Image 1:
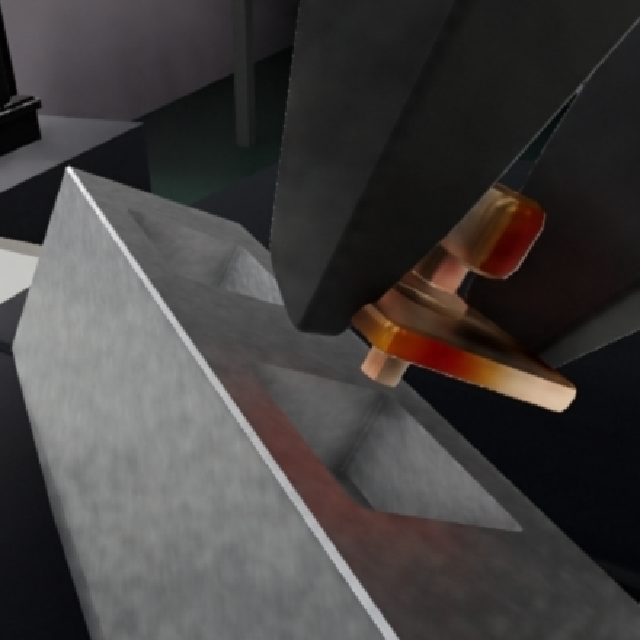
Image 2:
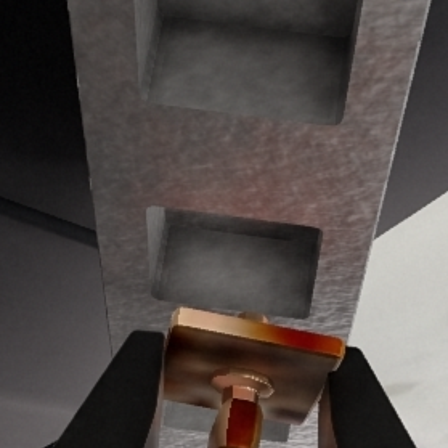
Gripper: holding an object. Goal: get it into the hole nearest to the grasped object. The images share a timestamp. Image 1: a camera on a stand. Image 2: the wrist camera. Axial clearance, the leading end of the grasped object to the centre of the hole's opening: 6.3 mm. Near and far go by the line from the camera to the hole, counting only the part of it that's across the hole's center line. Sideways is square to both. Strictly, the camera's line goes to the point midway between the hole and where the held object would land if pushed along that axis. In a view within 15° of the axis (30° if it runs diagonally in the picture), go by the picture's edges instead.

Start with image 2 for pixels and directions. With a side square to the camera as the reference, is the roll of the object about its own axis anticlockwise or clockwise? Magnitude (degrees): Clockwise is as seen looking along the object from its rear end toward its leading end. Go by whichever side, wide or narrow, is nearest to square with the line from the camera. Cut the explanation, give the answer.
5° clockwise

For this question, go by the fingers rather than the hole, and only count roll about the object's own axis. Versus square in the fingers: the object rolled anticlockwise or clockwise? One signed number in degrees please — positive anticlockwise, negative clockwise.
-6

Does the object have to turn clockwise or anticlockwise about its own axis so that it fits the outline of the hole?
anticlockwise

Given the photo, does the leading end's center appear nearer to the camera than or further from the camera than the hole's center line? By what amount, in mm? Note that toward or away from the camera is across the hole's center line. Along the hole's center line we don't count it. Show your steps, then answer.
Image 2: leading end at (252,318), hole at (232,266)
Image 1: leading end at (378,376), hole at (376,440)
Let g be the gap along the axis, d the offset away from image 2's camera, and s the offset to the right in image 2
s ≈ 3.4 mm
In image 2 it looks 5.9 mm out along the axis: 0.9 g + 0.44 d = 5.9
In image 1 it looks -2.9 mm across the axis (right is positive): -0.67 d - 0.74 s = -2.9
Solving: g = 6.3 mm, d = 0.6 mm
Final answer: 0.6 mm further
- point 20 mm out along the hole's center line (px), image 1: (488,253)
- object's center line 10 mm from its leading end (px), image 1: (435,279)
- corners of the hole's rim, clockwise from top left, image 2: (145,204), (324,228), (308,320), (151,299)
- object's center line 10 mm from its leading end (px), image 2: (240,395)
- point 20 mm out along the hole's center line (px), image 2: (209,418)
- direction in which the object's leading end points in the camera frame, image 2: [0.15, -0.84, 0.53]
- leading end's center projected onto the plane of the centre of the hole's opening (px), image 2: (258,272)
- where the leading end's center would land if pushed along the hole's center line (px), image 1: (346,431)
